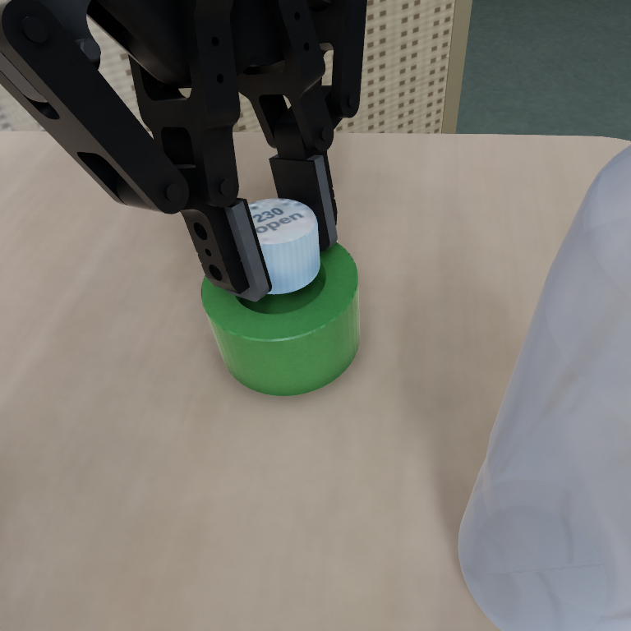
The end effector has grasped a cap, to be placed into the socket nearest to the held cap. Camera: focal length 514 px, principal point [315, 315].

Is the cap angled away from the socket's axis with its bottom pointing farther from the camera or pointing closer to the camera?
closer
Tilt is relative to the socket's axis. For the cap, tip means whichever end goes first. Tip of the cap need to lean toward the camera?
No
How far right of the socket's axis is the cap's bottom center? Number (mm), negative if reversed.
0
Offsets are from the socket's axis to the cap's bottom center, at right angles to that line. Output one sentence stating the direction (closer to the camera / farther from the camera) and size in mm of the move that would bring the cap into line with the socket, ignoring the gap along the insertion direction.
Move it 1 mm closer to the camera.
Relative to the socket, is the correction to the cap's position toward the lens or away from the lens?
Toward the lens
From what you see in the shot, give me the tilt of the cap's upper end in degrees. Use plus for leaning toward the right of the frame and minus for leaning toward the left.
5°
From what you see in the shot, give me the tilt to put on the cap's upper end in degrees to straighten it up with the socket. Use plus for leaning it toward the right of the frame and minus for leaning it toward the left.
-5°
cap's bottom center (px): [277, 267]
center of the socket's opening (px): [279, 278]
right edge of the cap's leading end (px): [319, 262]
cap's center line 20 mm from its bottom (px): [273, 224]
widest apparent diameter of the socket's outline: 95 px
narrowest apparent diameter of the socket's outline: 65 px
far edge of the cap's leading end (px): [272, 243]
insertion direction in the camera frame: [0.09, 0.66, 0.74]
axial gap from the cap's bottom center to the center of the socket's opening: 5 mm
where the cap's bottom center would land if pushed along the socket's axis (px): [279, 277]
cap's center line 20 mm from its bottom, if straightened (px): [270, 228]
